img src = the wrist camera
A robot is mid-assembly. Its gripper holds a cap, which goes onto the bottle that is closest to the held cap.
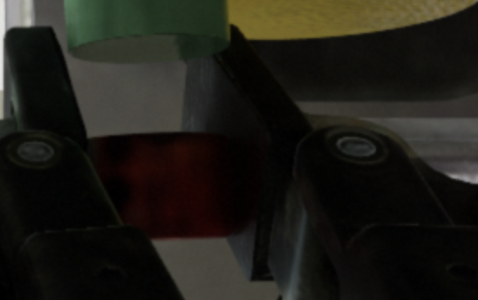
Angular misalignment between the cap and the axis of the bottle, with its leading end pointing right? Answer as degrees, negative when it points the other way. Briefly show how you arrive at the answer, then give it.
Leading end at [138, 141]
10 mm back along its center line: [144, 215]
If it were straight, that would be at [143, 215]
The difference has a component of 1.5 px right
At about 7.51 px/mm, that's 1.5 / 7.51 = 0.2 mm
Its tail end leans asin(0.2 / 10) = 1° that way, so its leading end points left
=> -1
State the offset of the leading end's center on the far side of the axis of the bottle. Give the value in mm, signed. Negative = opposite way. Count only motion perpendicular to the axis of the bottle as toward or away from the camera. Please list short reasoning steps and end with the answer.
Leading end at [138, 141], bottle at [148, 50]
Gap along the axis ≈ 11.9 mm
Pushed straight on, it lands at [133, 57]
Its miss has a component of 6.2 px away from the camera
Scale that way ≈ 1.27 px/mm
Offset = 6.2 / 1.27 = 4.9 mm
=> 4.9
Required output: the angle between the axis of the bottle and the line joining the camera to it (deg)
80
